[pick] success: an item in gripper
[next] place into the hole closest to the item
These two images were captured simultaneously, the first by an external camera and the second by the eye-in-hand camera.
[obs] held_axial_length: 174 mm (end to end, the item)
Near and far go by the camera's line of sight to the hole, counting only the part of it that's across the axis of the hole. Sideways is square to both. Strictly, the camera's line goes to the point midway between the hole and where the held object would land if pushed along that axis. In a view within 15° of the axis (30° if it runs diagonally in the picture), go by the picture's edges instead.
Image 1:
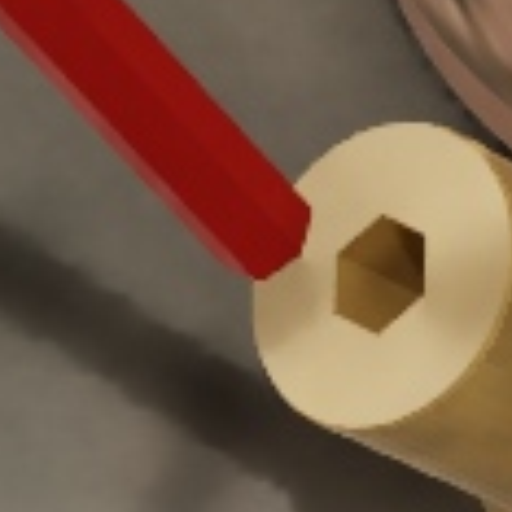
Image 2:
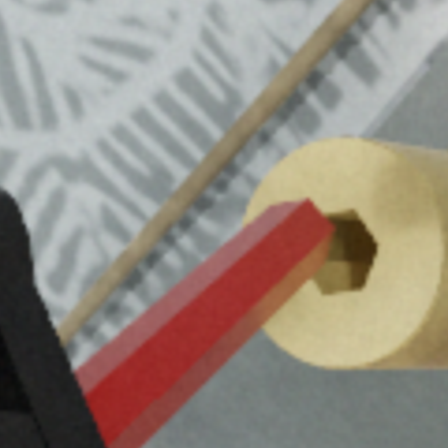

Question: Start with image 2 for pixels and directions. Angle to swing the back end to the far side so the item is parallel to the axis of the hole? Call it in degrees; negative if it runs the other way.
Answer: +14
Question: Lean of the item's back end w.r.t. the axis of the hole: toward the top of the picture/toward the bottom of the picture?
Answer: Down
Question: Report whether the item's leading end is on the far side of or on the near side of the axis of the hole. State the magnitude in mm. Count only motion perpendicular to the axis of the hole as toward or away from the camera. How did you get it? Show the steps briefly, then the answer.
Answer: Image 2: leading end at (299, 232), hole at (338, 252)
Image 1: leading end at (273, 244), hole at (379, 274)
Let g be the gap along the axis, d the offset away from image 2's camera, and s the offset downward in image 2
s ≈ -1.6 mm
In image 2 it looks 3.8 mm out along the axis: 0.46 g + 0.89 d + 0.01 s = 3.8
In image 1 it looks 7.4 mm out along the axis: 0.64 g - 0.75 d - 0.15 s = 7.4
Solving: g = 10.1 mm, d = -0.9 mm
Answer: 0.9 mm to the near side
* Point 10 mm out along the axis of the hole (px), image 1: (294, 232)
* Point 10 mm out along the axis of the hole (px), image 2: (289, 248)
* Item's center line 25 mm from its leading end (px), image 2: (225, 301)
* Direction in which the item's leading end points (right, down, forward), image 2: [0.19, -0.25, 0.95]
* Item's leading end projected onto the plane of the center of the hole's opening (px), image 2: (348, 236)
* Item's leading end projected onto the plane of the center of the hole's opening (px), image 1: (359, 286)
